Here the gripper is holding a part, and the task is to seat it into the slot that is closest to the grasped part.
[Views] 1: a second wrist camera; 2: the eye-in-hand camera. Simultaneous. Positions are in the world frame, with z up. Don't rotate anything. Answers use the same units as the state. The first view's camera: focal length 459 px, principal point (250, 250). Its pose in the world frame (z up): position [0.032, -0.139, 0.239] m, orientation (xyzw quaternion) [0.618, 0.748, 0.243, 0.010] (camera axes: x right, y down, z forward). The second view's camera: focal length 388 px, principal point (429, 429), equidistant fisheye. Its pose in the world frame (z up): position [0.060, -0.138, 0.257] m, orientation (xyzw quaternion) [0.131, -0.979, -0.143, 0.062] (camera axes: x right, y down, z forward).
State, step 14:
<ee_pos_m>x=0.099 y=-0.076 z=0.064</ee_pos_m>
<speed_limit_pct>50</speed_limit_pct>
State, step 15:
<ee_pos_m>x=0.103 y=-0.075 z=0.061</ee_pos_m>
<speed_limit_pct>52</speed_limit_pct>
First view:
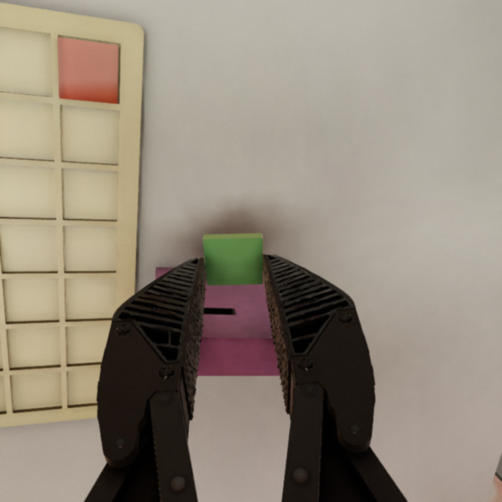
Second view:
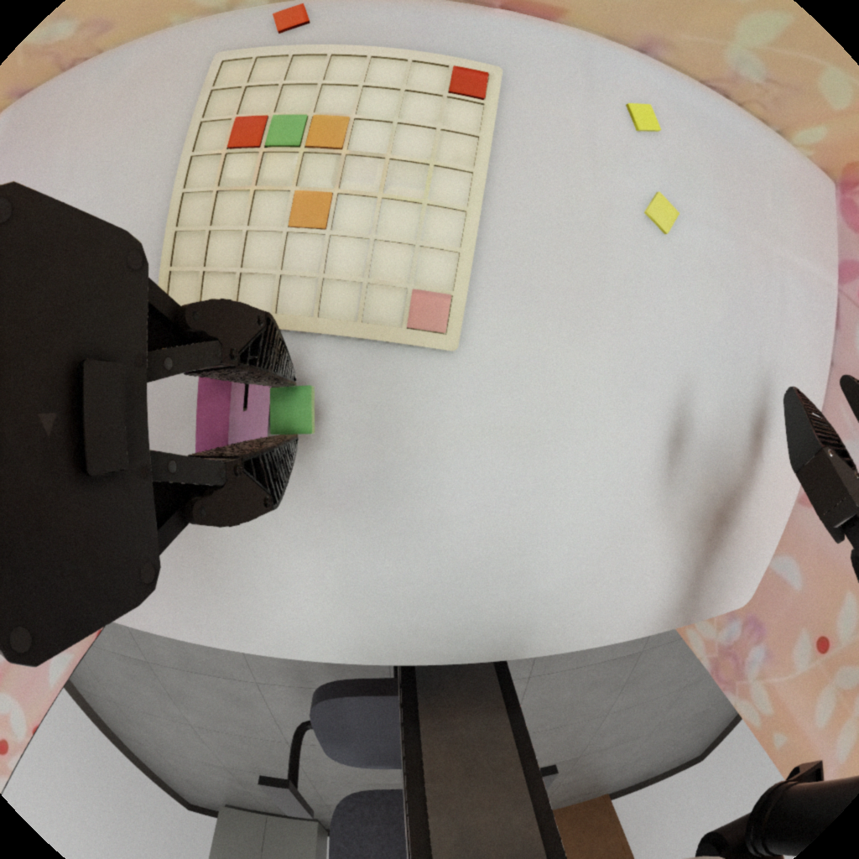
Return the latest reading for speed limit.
52%
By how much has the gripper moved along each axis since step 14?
x=0.004 y=0.001 z=-0.003
